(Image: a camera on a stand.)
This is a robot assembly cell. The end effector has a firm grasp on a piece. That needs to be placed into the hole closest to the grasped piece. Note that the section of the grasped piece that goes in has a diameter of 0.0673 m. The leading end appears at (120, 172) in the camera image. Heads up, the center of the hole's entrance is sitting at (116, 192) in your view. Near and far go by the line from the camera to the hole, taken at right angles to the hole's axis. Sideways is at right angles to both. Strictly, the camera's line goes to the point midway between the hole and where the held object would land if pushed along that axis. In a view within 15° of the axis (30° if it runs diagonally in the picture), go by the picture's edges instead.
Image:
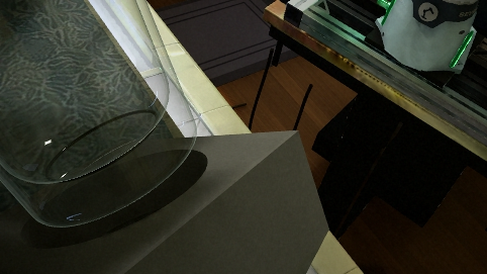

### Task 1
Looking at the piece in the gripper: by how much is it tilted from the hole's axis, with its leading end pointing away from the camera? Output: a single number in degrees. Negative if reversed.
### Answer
5
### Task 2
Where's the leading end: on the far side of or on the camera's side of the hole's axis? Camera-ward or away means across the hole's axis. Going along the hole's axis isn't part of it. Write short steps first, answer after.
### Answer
Leading end at (120, 172), hole at (116, 192)
Gap along the axis ≈ 5.3 mm
Pushed straight in, it lands at (125, 185)
Its miss has a component of 2.5 px away from the camera
Scale that way ≈ 0.85 px/mm
Offset = 2.5 / 0.85 = 2.9 mm
Answer: far side
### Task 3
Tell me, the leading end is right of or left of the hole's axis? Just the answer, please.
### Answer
right
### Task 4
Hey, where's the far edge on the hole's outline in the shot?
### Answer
(106, 169)
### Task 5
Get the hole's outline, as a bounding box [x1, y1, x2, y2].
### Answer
[20, 149, 207, 248]
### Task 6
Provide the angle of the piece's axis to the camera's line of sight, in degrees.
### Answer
69 degrees
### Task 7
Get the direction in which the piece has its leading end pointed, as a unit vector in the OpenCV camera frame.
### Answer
[0.38, 0.82, 0.43]
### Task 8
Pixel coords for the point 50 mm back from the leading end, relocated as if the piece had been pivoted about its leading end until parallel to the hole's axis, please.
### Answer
(60, 38)
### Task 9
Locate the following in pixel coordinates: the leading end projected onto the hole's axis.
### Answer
(110, 179)
